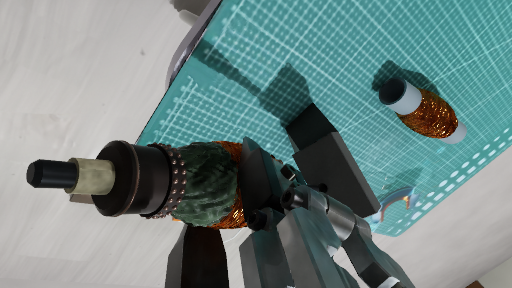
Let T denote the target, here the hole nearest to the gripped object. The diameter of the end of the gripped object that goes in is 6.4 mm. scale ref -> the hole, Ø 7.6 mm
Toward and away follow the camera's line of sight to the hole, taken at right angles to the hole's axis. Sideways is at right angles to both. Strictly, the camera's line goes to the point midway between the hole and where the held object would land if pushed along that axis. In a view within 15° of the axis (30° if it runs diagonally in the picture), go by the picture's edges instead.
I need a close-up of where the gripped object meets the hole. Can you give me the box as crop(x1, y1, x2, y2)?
crop(270, 140, 370, 240)
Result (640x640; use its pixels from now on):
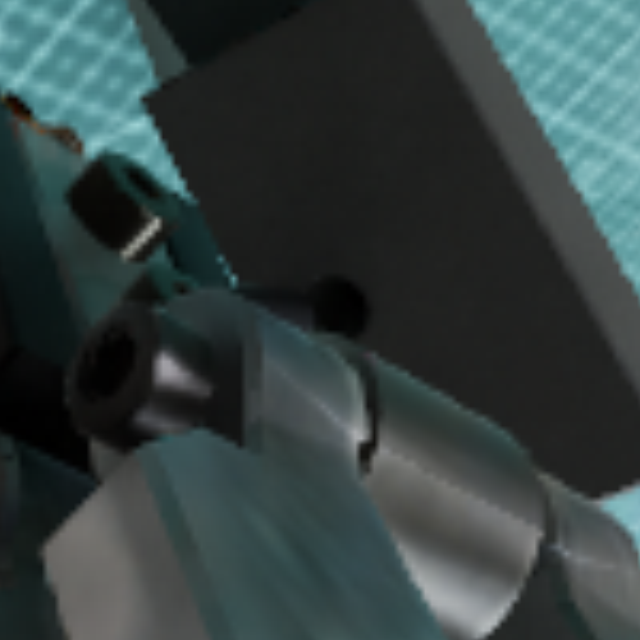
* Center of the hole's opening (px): (333, 311)
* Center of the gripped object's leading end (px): (291, 317)
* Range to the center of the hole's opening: 21.8 cm
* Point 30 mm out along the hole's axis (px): (237, 369)
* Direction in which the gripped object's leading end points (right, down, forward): [0.59, 0.14, 0.80]
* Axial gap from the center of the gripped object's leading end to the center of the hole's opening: 2 mm
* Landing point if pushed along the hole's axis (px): (298, 313)

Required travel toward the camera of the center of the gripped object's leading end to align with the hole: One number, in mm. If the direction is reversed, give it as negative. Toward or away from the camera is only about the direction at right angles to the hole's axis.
4

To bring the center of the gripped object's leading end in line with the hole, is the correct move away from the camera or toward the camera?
Toward
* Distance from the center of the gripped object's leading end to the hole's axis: 4 mm
